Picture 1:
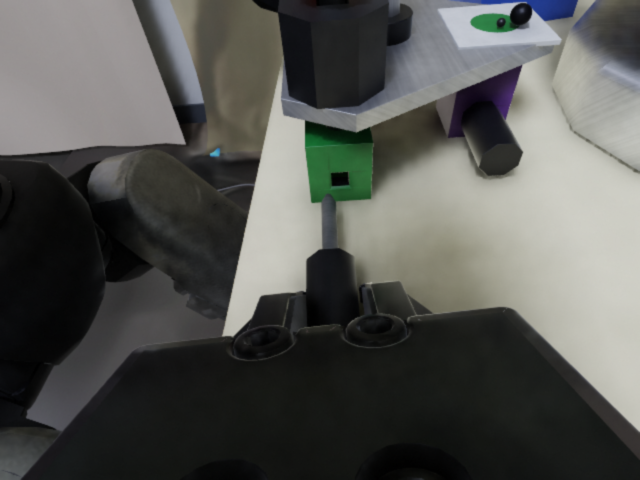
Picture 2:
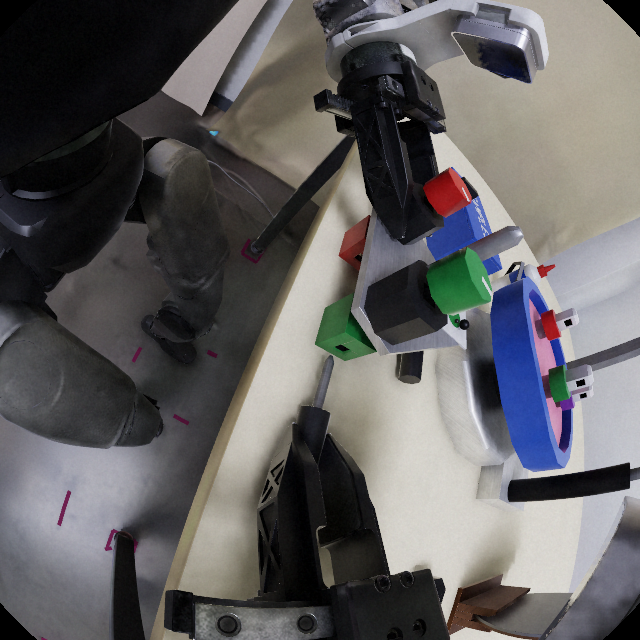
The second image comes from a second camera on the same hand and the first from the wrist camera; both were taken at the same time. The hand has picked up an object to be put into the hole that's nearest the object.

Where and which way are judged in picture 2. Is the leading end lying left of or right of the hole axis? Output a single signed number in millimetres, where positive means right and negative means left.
-4.5
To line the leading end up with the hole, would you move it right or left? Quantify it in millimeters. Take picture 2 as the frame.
4.5 mm right
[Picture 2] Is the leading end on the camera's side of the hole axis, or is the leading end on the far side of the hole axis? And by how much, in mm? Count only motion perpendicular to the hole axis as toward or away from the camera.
1.3 mm to the camera's side
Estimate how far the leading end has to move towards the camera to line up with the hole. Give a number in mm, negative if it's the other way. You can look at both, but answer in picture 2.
-1.3
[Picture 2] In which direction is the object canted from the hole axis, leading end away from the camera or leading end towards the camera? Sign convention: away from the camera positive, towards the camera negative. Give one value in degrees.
-1
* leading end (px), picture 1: (328,195)
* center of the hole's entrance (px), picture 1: (340,180)
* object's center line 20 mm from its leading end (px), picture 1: (330,239)
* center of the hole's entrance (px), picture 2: (341,348)
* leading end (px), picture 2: (331,355)
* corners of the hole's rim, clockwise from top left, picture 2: (333,347), (341,344), (350,350), (342,352)
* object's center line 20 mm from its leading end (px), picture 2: (321,392)
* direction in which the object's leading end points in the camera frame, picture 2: [0.25, -0.83, 0.49]
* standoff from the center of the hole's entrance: 5.7 mm
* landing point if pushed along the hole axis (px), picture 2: (333,345)
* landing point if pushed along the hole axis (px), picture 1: (327,184)
